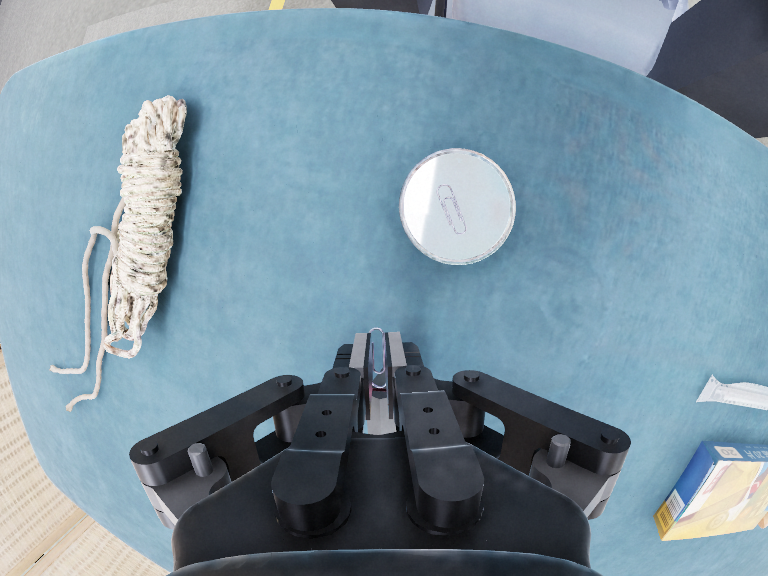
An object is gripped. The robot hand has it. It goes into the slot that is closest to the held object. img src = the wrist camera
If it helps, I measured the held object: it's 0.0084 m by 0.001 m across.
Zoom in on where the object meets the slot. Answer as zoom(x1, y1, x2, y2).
zoom(330, 310, 430, 410)
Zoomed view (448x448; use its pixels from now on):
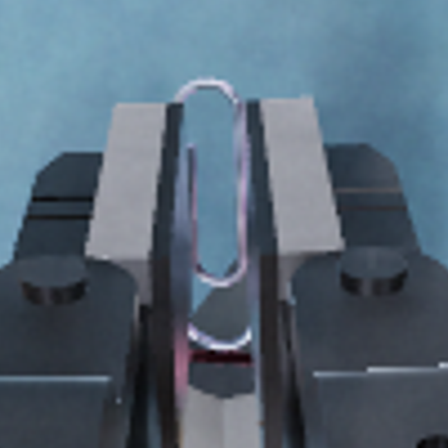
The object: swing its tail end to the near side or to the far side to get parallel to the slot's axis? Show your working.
Leading end at (221, 350)
20 mm back along its center line: (214, 163)
If it were straight, that would be at (212, 172)
The difference has a component of 10.8 px to the far side
At about 3.89 px/mm, that's 10.8 / 3.89 = 2.8 mm
Its tail end leans asin(2.8 / 20) = 8° that way, so its leading end points to the near side
Final answer: near side
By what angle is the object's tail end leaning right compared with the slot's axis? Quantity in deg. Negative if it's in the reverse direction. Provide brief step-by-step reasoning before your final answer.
Leading end at (221, 350)
20 mm back along its center line: (214, 163)
If it were straight, that would be at (212, 172)
The difference has a component of 1.7 px right
At about 10.12 px/mm, that's 1.7 / 10.12 = 0.2 mm
Its tail end leans asin(0.2 / 20) = 1° that way, so its leading end points left
Final answer: 1
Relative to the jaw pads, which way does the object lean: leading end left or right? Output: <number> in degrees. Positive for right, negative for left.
0
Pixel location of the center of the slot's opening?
(237, 358)
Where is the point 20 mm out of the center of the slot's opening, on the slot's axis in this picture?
(229, 181)
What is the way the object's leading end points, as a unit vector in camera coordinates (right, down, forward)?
[0.03, 1.00, 0.09]
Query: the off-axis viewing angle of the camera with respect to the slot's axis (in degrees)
61
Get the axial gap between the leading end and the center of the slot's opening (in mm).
1.2
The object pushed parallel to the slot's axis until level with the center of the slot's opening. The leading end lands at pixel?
(221, 360)
